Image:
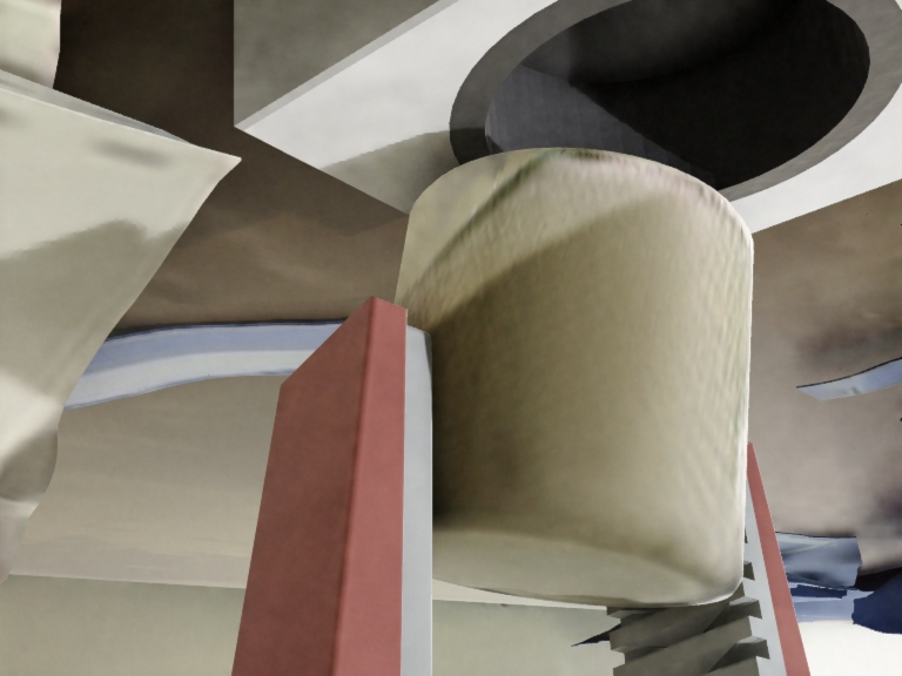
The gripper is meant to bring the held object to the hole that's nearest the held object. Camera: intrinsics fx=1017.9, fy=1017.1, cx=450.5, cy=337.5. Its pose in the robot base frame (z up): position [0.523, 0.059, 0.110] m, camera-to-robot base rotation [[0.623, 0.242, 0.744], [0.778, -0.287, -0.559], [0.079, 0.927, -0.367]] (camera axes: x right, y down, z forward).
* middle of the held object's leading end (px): [577, 236]
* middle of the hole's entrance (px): [672, 113]
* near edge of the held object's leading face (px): [555, 140]
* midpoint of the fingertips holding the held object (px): [528, 423]
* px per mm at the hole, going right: 10.0
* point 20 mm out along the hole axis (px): [705, 289]
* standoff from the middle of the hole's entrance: 6.9 mm
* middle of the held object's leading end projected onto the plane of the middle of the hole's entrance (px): [570, 183]
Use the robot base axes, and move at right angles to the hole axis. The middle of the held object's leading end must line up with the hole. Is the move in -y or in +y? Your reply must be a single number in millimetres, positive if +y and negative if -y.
+15.2
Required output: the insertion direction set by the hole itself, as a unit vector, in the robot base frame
[0.00, 0.00, -1.00]
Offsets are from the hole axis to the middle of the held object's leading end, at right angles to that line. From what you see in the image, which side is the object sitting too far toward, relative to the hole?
The left
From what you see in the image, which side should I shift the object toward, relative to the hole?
The right
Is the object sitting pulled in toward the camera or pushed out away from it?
Pushed out away from the camera, 10.4 mm.
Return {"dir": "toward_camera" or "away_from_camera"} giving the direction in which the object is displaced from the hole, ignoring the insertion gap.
{"dir": "away_from_camera"}
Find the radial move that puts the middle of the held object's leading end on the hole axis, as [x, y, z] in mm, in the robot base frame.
[-4.3, 15.2, 0.0]
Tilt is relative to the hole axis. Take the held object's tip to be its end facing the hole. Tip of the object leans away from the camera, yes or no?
Yes
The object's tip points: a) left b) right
b
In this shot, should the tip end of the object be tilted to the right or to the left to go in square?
It should be tilted to the left.
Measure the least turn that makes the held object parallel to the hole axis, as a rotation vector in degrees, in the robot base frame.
[-9, 8, 0]
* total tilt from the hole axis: 13°
